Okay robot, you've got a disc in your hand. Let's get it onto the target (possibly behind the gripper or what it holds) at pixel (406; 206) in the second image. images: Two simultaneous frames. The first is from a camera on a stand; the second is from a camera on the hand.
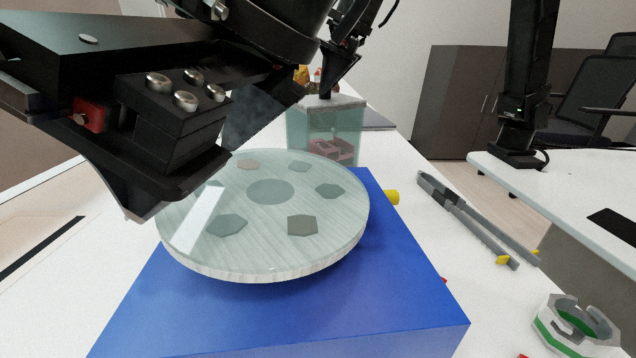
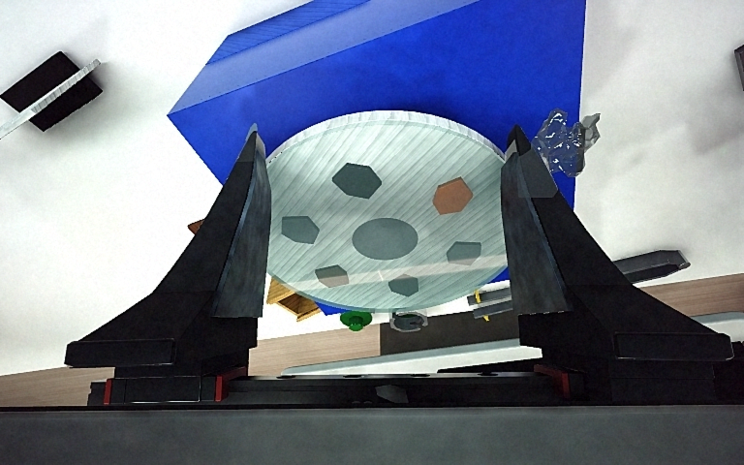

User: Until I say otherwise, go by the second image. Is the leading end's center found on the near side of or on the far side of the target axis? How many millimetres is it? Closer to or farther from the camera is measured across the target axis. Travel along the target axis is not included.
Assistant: 9.4 mm to the near side
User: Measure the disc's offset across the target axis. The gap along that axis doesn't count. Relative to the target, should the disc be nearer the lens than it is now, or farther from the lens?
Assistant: Farther
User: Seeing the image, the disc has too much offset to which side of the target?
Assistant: The left
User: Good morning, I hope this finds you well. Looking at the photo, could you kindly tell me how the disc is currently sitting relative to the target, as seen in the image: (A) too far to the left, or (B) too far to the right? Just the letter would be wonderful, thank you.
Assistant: A
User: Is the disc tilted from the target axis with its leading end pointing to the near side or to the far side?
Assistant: near side
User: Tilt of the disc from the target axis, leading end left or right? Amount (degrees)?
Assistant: 1 deg right
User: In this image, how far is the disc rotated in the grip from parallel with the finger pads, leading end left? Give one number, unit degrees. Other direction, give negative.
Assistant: 0
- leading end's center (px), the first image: [270, 198]
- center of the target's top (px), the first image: [290, 220]
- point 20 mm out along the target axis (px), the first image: [289, 197]
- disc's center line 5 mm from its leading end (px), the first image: [270, 192]
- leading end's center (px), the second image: [384, 230]
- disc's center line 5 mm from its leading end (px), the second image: [384, 238]
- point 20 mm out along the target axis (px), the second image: [409, 233]
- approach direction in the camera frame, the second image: [-0.01, -0.71, 0.70]
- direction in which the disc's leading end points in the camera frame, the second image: [0.00, -0.76, 0.66]
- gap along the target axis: 25.8 mm
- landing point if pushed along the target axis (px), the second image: [383, 194]
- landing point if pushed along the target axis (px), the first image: [273, 229]
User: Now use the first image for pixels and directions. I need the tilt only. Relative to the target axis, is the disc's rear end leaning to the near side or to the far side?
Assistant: near side
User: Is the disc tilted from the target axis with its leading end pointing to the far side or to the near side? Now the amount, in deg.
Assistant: 2 deg to the far side
